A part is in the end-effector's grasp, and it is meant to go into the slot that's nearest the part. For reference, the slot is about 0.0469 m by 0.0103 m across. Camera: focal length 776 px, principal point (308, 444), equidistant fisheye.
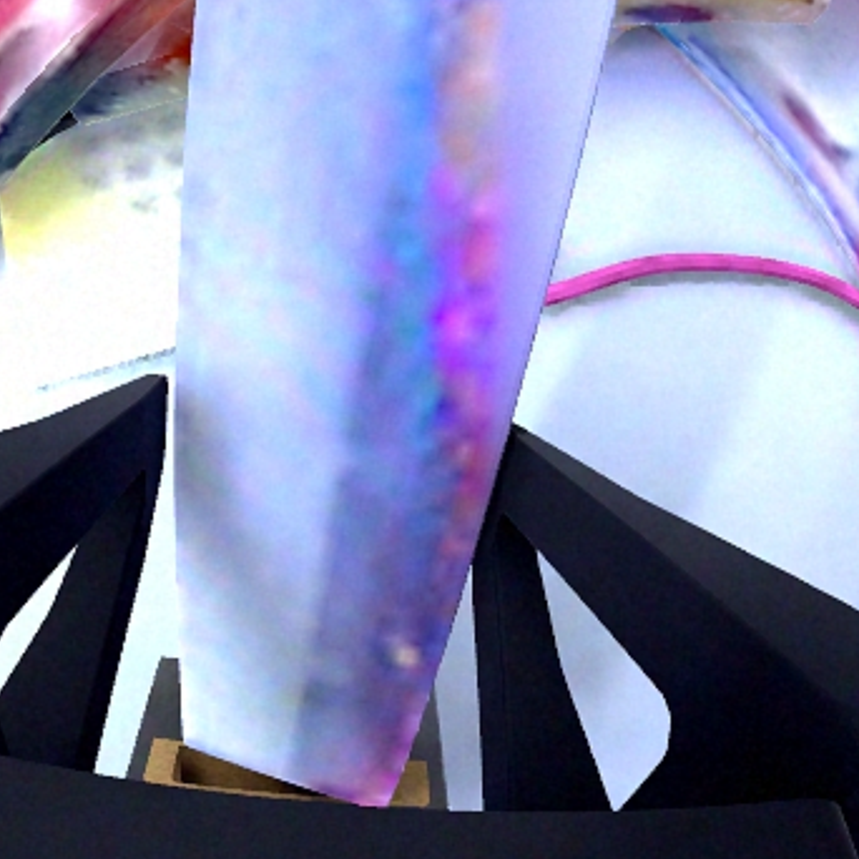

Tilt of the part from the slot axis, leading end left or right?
left
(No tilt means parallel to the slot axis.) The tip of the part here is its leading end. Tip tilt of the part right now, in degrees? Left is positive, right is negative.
+4°
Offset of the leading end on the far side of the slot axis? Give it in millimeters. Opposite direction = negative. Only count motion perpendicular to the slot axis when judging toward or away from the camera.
-3.0
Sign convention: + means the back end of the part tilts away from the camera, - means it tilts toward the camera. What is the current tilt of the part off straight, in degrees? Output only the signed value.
-5
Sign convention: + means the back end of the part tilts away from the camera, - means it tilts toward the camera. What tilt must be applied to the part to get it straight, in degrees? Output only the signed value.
+5
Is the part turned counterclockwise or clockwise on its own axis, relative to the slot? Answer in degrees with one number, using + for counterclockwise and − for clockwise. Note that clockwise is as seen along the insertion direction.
-14
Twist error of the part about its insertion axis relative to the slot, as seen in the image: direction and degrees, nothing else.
clockwise 14°
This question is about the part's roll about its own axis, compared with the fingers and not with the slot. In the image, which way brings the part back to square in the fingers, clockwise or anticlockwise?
anticlockwise
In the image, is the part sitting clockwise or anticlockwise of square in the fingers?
clockwise
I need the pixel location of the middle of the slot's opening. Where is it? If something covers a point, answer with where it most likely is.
(288, 775)
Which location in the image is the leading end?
(286, 769)
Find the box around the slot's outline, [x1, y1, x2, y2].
[170, 745, 402, 801]
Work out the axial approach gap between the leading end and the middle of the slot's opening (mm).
5.3
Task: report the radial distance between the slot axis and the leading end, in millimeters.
3.0
